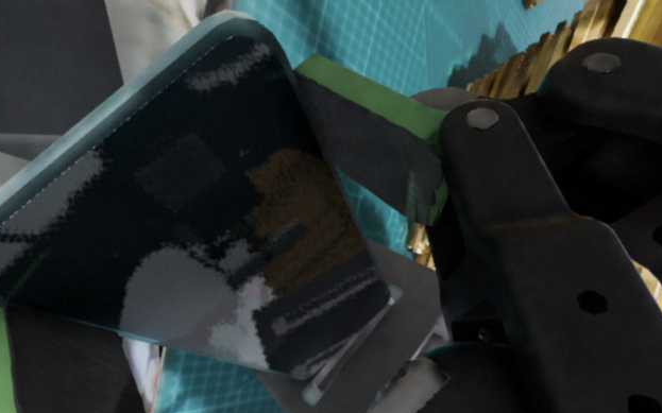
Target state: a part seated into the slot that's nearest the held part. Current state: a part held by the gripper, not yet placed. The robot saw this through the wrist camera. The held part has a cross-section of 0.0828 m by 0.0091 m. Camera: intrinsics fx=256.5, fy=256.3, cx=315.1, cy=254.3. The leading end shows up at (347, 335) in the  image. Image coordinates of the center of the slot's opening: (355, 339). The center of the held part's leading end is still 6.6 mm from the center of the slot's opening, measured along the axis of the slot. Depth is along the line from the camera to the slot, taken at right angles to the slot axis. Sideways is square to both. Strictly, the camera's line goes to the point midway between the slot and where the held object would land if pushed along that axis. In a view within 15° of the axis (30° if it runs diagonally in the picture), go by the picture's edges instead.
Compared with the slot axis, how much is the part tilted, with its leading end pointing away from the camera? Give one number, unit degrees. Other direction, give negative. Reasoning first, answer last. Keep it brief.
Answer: Leading end at (347, 335)
50 mm back along its center line: (320, 313)
If it were straight, that would be at (329, 301)
The difference has a component of 5.2 px toward the camera
At about 1.61 px/mm, that's 5.2 / 1.61 = 3.2 mm
Its tail end leans asin(3.2 / 50) = 4° that way, so its leading end points away from the camera
=> +4
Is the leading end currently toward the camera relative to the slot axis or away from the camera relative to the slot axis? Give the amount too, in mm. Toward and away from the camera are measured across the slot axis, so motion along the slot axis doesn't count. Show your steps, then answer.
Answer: Leading end at (347, 335), slot at (355, 339)
Gap along the axis ≈ 6.6 mm
Pushed straight in, it lands at (349, 338)
Its miss has a component of 3.6 px away from the camera
Scale that way ≈ 1.38 px/mm
Offset = 3.6 / 1.38 = 2.6 mm
=> away, 2.6 mm
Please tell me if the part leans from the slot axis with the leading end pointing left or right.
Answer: right
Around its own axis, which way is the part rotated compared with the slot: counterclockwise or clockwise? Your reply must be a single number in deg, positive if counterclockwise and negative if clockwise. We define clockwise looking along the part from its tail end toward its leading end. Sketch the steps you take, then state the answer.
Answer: Across its leading end, its midline runs from (310, 370) to (383, 300)
Matched to the slot, that would run from (315, 378) to (376, 295)
So it's rolled about 11° clockwise
=> -11
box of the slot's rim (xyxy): [310, 293, 396, 394]
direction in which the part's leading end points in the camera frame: [0.39, 0.49, 0.78]
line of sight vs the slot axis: 22°
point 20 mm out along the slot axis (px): (350, 328)
